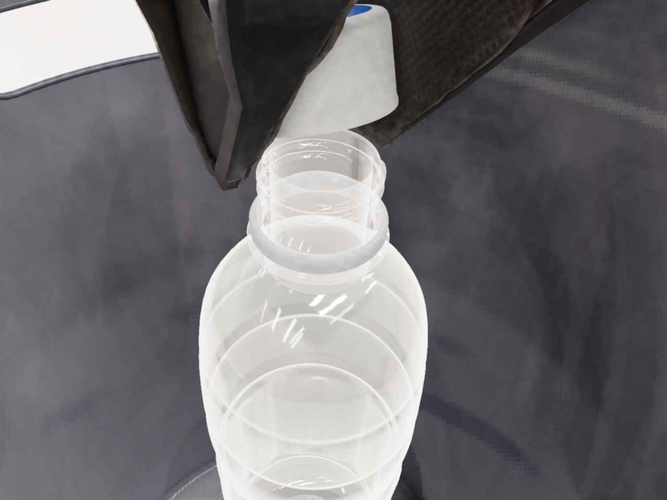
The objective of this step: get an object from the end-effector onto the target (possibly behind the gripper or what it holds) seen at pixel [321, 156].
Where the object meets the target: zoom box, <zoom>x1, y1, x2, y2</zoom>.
<zoom>140, 0, 460, 320</zoom>
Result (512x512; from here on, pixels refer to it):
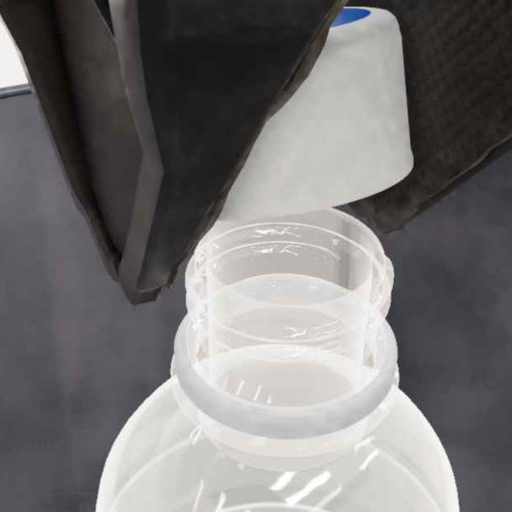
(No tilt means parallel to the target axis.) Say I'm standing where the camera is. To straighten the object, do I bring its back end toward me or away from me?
Toward
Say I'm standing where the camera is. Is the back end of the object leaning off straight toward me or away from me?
Away
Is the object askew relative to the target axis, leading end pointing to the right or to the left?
Right
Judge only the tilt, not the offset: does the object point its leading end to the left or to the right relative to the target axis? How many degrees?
Right, 9.5 degrees
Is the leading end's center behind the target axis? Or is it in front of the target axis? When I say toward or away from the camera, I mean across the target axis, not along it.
In front
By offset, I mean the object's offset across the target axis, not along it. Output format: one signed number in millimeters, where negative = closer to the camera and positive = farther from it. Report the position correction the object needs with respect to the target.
5.0
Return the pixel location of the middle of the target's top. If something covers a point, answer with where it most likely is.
[290, 251]
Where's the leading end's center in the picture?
[278, 178]
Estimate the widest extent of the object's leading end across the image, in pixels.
272 px
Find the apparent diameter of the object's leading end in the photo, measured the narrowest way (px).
69 px
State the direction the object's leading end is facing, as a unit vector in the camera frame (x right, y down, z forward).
[0.12, 0.88, 0.46]
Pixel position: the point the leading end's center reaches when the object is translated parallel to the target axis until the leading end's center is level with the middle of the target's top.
[275, 274]
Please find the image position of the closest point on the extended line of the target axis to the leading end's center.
[294, 156]
